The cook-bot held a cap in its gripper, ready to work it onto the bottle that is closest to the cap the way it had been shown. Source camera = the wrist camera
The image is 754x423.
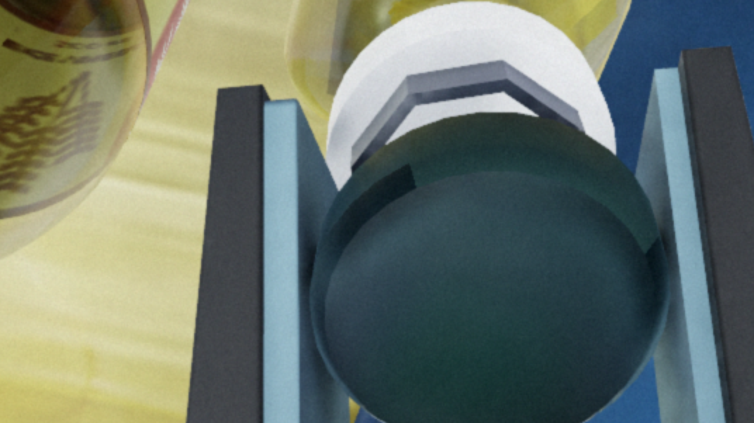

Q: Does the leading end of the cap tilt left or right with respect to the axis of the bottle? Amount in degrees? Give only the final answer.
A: 3 degrees right
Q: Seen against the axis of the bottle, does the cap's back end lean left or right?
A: left
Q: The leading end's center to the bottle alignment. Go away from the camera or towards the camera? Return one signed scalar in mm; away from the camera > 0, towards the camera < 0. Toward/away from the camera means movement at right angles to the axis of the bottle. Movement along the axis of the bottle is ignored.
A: 2
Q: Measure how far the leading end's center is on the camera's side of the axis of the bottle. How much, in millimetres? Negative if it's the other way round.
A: 2
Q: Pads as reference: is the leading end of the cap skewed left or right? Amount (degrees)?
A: 0 degrees
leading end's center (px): (486, 266)
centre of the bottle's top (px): (473, 193)
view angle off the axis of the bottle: 27 degrees
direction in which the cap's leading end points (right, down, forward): [0.07, -0.45, 0.89]
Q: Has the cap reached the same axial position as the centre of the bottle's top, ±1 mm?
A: no
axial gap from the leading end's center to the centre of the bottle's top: 19 mm
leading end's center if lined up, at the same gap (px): (486, 284)
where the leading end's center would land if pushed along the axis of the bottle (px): (473, 177)
